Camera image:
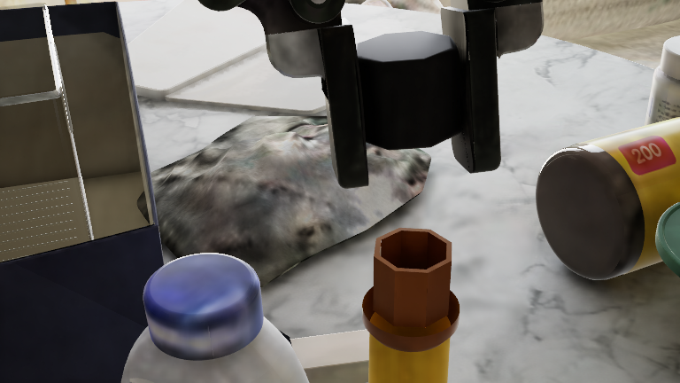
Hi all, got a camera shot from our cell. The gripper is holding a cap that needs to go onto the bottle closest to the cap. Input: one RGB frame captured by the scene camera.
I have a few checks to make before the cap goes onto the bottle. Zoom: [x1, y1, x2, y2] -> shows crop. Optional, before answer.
[280, 50, 610, 380]
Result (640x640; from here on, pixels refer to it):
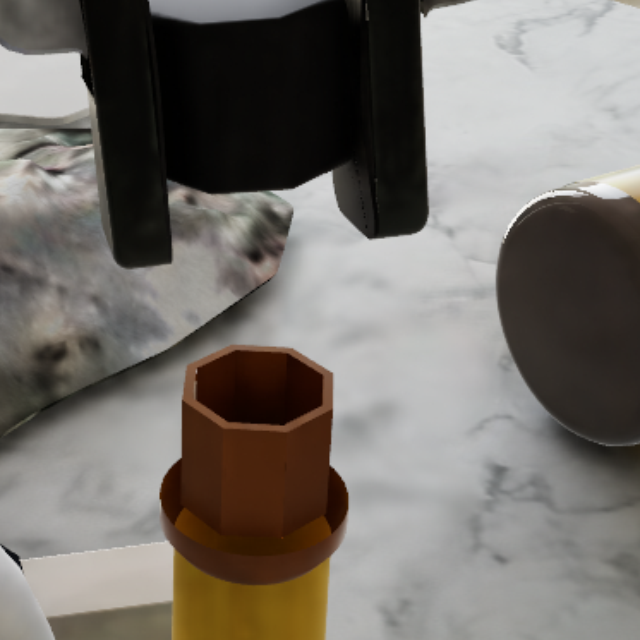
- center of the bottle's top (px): (258, 386)
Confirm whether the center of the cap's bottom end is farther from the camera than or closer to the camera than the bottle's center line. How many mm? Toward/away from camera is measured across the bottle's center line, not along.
2.0 mm closer
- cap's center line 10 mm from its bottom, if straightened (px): (253, 84)
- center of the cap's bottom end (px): (250, 156)
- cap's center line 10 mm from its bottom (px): (245, 82)
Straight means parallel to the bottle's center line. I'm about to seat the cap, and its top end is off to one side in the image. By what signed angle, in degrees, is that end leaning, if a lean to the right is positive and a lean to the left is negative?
-5°
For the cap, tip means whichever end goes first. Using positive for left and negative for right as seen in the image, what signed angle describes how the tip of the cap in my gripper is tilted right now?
-5°
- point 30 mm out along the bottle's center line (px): (266, 193)
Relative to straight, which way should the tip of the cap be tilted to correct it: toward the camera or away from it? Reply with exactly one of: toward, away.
away
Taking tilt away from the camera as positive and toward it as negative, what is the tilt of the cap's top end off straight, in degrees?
+4°
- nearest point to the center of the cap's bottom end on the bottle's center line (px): (267, 150)
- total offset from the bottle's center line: 2.9 mm
